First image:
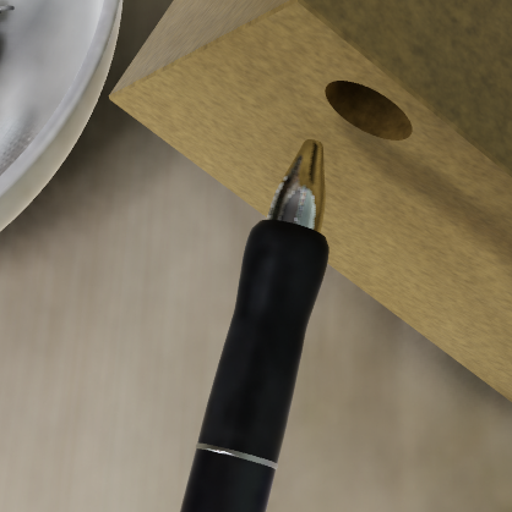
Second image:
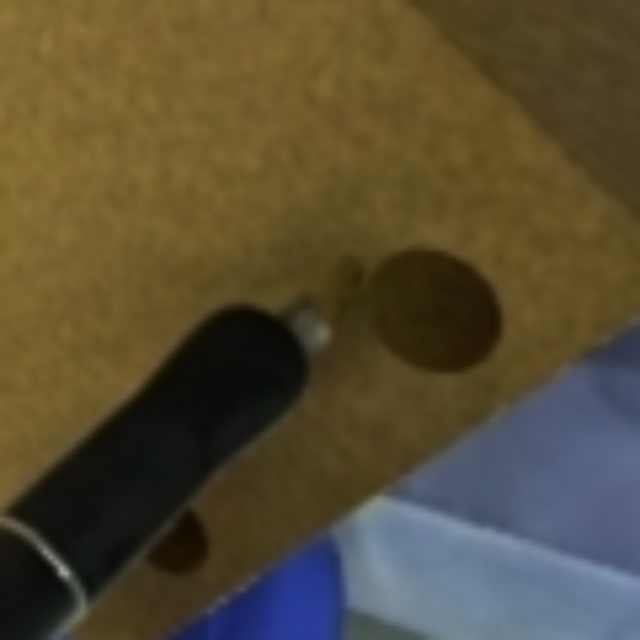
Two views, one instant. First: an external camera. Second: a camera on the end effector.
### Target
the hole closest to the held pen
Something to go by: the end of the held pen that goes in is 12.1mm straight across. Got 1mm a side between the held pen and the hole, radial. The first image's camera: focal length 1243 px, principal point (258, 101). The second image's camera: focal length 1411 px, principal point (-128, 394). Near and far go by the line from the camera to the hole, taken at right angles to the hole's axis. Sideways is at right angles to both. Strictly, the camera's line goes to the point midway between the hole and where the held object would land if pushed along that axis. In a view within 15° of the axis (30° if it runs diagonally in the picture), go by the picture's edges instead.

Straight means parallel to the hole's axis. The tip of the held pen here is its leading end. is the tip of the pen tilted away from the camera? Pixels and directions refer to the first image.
no
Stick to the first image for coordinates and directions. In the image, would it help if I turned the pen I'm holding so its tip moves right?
Yes
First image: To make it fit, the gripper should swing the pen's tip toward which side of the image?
Right
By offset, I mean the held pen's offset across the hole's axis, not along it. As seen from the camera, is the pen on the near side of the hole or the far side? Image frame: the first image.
far
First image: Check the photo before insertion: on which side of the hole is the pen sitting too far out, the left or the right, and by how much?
The left, 5 mm
